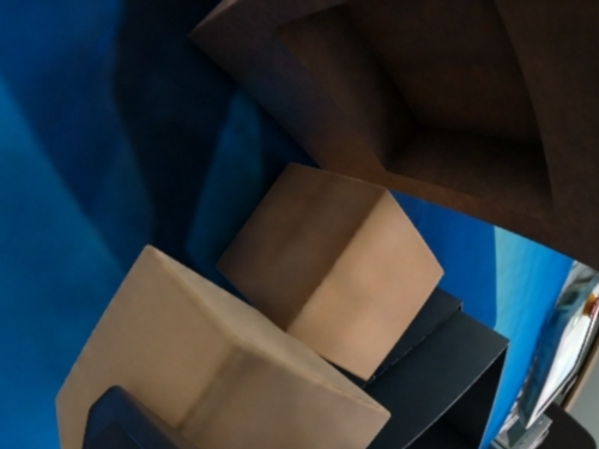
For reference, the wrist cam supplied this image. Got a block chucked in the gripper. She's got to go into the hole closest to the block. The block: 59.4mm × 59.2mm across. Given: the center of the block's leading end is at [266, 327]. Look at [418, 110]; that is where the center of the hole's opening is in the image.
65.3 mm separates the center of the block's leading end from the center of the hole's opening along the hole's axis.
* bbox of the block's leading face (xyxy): [146, 242, 393, 414]
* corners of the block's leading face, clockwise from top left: [146, 242], [277, 322], [393, 414], [240, 340]
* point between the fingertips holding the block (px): [210, 423]
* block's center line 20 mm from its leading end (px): [224, 387]
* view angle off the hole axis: 56°
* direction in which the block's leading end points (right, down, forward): [0.56, -0.83, -0.06]
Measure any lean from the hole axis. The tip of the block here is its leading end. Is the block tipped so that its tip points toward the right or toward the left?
Its tip points toward the left.
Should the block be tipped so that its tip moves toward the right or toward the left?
Its tip should move toward the right.
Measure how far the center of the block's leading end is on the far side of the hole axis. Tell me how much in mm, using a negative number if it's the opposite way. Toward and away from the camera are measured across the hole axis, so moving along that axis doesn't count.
17
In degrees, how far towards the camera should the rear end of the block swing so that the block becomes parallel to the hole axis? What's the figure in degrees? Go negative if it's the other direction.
-2
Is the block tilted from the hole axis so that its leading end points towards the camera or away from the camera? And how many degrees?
2° away
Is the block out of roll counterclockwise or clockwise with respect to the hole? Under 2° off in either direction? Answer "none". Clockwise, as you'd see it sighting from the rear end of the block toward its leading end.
none
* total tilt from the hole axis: 4°
